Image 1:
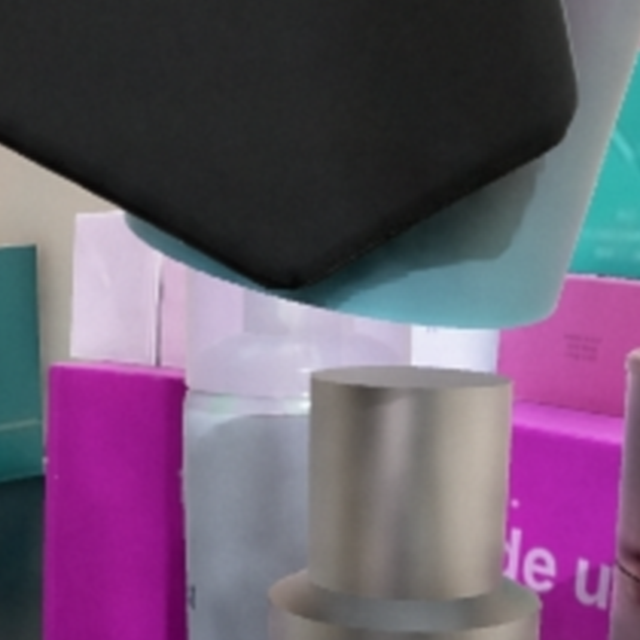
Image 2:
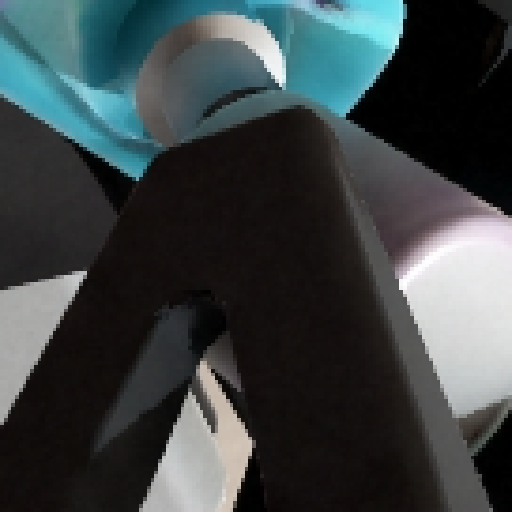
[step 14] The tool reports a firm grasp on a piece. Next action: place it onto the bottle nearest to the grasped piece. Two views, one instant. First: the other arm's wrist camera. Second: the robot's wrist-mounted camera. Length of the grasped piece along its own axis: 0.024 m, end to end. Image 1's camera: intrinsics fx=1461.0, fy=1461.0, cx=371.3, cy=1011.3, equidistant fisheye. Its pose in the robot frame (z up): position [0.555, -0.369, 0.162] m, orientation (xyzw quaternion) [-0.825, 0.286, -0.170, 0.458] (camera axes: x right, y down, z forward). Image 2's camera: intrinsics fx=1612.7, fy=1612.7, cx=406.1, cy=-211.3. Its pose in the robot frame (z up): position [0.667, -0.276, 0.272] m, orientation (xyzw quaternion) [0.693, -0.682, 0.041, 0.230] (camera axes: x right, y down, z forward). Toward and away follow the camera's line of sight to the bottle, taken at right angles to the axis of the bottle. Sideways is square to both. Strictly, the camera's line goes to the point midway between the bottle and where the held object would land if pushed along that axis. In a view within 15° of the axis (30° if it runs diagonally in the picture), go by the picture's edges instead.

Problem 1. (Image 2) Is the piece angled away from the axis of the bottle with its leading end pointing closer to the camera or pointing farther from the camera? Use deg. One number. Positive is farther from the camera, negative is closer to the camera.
-9
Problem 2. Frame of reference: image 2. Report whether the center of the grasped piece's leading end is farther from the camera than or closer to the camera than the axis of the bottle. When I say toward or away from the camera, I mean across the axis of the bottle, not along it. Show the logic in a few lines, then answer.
Image 2: leading end at (247, 215), bottle at (246, 142)
Image 1: leading end at (343, 244), bottle at (411, 375)
Let g be the gap along the axis, d the offset away from image 2's camera, and s the offset to the right in image 2
s ≈ -3.0 mm
In image 2 it looks 5.0 mm out along the axis: 0.53 g + 0.85 d + 0.02 s = 5.0
In image 1 it looks 6.4 mm out along the axis: 0.99 g - 0.11 d - 0.04 s = 6.4
Solving: g = 6.6 mm, d = 1.9 mm
Answer: Farther
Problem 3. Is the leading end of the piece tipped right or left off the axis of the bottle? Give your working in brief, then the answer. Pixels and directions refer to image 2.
Leading end at (247, 215)
20 mm back along its center line: (408, 330)
If it were straight, that would be at (328, 358)
The difference has a component of 83.2 px right
At about 14.4 px/mm, that's 83.2 / 14.4 = 5.8 mm
Its back end leans asin(5.8 / 20) = 17° that way, so its leading end points left
Answer: Left
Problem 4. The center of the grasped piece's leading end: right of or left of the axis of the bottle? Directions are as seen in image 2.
Left
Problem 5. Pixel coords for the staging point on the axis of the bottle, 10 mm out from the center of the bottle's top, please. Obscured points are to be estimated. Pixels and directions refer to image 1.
(416, 177)
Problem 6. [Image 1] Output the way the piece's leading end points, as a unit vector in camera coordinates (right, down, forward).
[-0.23, 0.68, 0.70]
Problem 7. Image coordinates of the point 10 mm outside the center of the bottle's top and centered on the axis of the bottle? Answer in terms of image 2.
(282, 200)
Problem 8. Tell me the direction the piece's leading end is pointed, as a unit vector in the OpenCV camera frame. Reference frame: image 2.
[-0.65, -0.22, 0.73]
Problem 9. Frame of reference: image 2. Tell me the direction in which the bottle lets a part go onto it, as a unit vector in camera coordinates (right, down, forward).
[-0.37, -0.26, 0.89]
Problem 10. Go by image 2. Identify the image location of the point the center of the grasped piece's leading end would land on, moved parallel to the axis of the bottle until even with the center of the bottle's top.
(225, 176)
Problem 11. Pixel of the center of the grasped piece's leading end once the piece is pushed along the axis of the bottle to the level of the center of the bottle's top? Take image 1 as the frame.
(341, 375)
